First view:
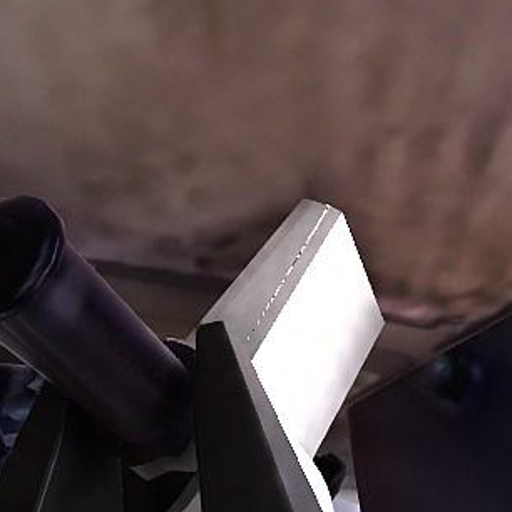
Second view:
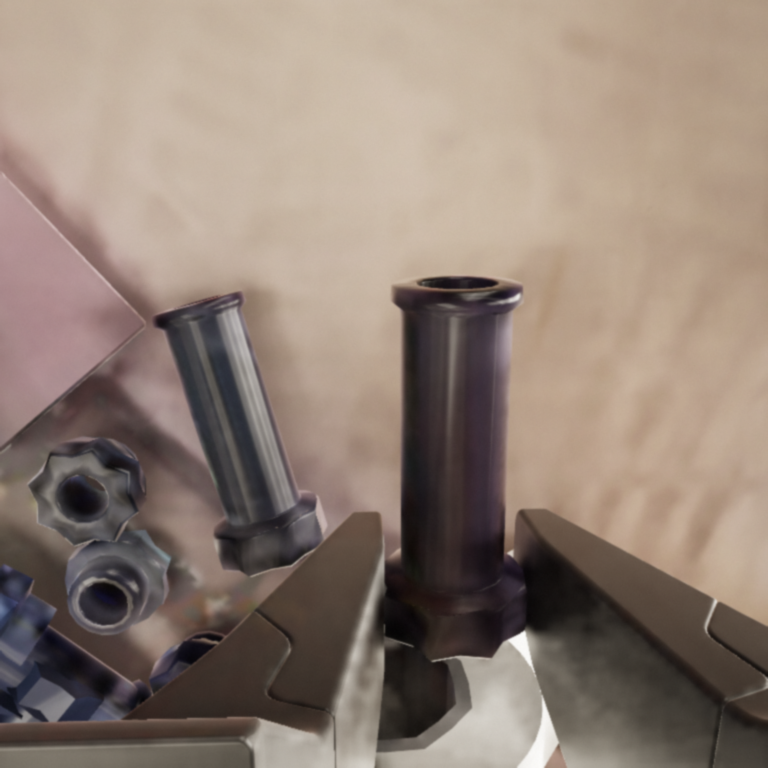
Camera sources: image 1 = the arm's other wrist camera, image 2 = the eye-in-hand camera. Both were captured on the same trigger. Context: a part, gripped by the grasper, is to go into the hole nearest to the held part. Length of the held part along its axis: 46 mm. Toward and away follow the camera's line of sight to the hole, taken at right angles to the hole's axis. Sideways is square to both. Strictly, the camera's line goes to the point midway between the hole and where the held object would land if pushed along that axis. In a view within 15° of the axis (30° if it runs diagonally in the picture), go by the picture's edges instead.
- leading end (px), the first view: [172, 417]
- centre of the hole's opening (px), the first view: [139, 458]
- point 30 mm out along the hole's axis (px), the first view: [42, 380]
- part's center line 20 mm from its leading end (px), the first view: [109, 360]
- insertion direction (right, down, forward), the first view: [0.39, 0.56, 0.73]
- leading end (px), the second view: [451, 620]
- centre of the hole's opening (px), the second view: [379, 685]
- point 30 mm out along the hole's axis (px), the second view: [380, 482]
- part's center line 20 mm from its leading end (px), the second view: [453, 484]
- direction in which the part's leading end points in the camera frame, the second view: [0.01, 0.96, 0.28]
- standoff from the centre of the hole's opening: 9.0 mm
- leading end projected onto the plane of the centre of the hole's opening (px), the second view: [449, 677]
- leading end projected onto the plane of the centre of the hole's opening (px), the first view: [194, 439]
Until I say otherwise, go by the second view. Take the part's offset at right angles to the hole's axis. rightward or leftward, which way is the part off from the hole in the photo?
rightward
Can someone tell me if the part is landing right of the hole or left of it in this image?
It's landing right of it.
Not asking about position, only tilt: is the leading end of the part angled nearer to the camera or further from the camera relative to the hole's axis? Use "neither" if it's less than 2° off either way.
neither
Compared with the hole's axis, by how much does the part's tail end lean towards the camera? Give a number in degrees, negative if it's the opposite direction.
0.3
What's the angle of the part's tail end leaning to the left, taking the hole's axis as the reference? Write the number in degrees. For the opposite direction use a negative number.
0.8
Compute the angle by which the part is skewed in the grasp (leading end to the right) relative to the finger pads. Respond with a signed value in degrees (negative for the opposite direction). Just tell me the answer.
0.5
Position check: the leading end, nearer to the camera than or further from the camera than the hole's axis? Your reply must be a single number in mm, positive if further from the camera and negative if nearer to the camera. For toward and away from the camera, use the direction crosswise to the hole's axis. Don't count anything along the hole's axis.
2.4
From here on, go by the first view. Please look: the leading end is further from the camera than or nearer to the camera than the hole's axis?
nearer
